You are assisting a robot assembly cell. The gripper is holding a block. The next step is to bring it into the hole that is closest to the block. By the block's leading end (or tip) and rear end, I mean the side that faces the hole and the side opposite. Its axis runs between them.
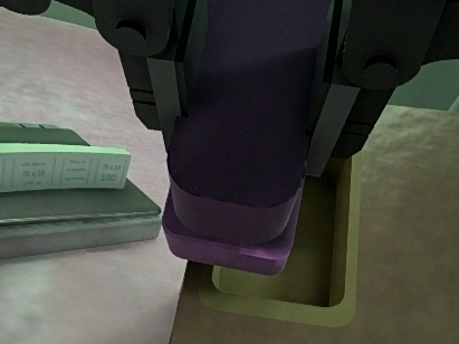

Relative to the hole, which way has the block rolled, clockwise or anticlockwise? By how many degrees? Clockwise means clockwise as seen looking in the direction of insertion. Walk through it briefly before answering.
Across its leading end, its midline runs from (190, 155) to (300, 176)
Matched to the hole, that would run from (190, 157) to (301, 173)
So it's rolled about 2° clockwise
Answer: Clockwise, 2°

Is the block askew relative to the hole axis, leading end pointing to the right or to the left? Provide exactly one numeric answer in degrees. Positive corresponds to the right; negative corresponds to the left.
-2

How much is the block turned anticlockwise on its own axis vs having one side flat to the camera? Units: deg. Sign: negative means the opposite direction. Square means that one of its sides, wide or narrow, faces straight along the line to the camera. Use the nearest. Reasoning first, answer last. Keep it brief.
Across its leading end, its midline runs from (190, 155) to (300, 176)
Square to the camera, that would run from (189, 159) to (301, 172)
So it's rolled about 4° clockwise
Answer: -4

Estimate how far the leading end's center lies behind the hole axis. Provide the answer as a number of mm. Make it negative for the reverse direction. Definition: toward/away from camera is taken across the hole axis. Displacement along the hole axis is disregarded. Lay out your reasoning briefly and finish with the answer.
Leading end at (245, 165), hole at (287, 202)
Gap along the axis ≈ 9.2 mm
Pushed straight in, it lands at (243, 187)
Its miss has a component of 10.2 px away from the viewer
Scale that way ≈ 2.63 px/mm
Offset = 10.2 / 2.63 = 3.9 mm
Answer: 3.9

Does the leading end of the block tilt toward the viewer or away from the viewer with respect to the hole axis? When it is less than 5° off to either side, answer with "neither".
Away
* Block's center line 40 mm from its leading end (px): (257, 73)
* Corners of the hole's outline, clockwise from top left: (242, 116), (353, 128), (343, 310), (209, 290)
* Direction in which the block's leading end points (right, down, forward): [0.02, 0.24, 0.97]
